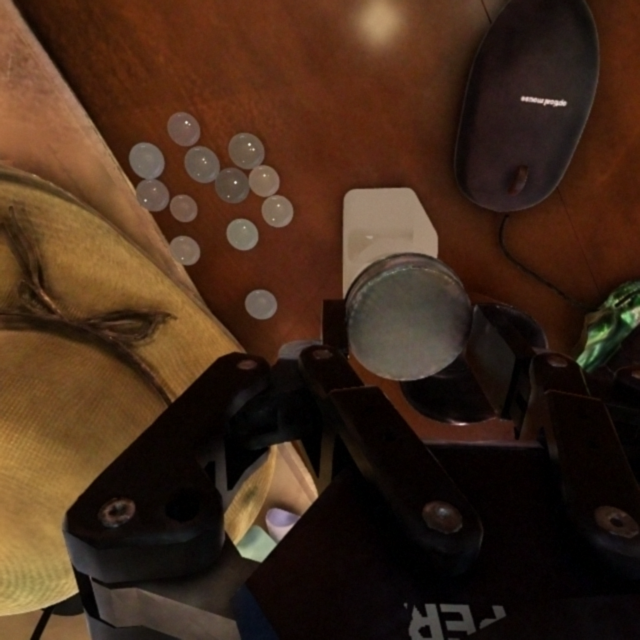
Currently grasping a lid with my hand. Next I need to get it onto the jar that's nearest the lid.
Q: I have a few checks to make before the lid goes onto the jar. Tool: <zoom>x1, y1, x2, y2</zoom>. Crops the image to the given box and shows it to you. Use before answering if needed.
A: <zoom>310, 120, 560, 370</zoom>
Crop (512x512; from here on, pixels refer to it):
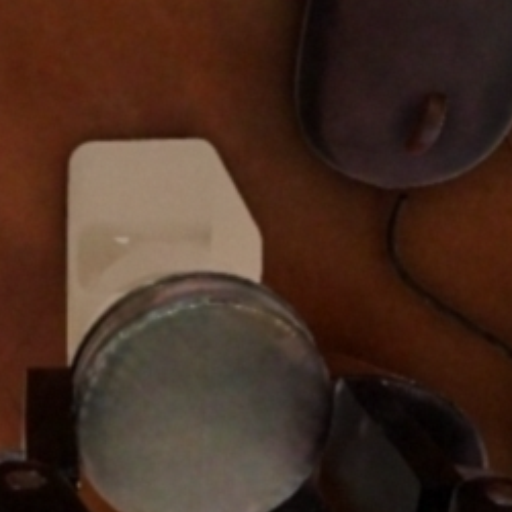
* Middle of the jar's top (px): [172, 358]
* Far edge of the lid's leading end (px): [216, 501]
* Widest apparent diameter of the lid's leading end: 258 px
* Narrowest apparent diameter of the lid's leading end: 229 px
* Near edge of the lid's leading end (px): [164, 275]
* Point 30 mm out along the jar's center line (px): [188, 432]
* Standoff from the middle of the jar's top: 31.7 mm
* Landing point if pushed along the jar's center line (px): [173, 319]
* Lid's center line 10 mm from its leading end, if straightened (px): [198, 423]
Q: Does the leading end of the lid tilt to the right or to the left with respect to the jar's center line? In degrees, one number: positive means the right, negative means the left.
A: -4
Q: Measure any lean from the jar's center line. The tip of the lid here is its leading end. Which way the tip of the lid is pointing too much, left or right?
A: It points too much to the left.
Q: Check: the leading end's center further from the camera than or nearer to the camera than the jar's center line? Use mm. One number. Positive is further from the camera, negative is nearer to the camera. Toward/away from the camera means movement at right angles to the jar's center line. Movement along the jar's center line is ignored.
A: -8.4
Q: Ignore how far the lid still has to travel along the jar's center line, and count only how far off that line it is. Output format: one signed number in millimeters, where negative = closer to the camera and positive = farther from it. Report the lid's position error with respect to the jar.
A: -8.4
